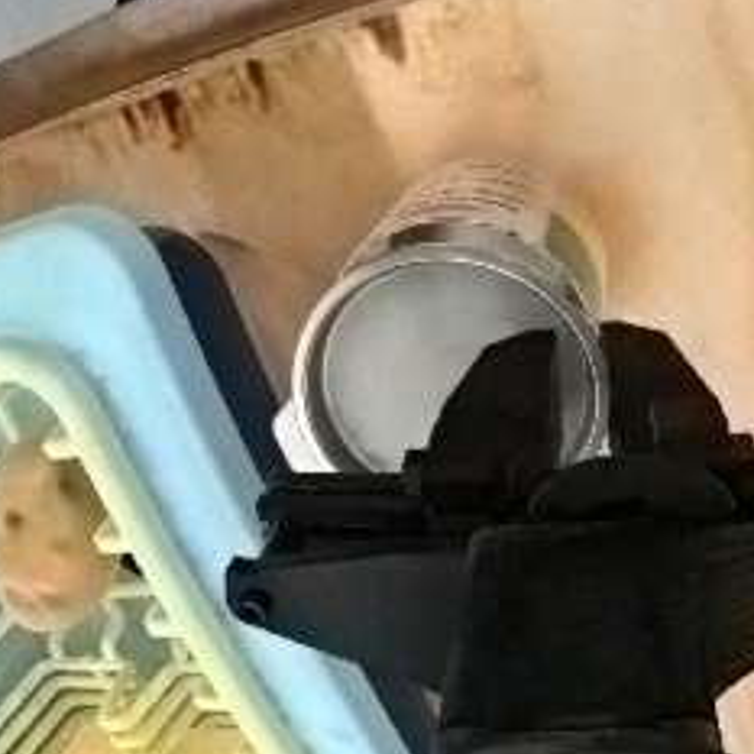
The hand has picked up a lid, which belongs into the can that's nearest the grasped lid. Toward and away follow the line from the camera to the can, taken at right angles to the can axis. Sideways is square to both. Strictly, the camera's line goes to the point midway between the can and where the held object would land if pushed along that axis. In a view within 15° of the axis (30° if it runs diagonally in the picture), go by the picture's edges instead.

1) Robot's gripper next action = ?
Tilt the lid's tail end 6 degrees away from the viewer, pivoting on its leading end. Move the lid 2 mm to the left and 1 mm toward the viewer. Then slide it straight in.
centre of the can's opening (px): x=457, y=350
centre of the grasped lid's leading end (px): x=453, y=383
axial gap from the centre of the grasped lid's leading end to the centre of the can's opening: 12 mm
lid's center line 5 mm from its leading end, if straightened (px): x=448, y=395
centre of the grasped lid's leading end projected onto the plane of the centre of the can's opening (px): x=463, y=357
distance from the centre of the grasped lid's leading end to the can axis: 2 mm
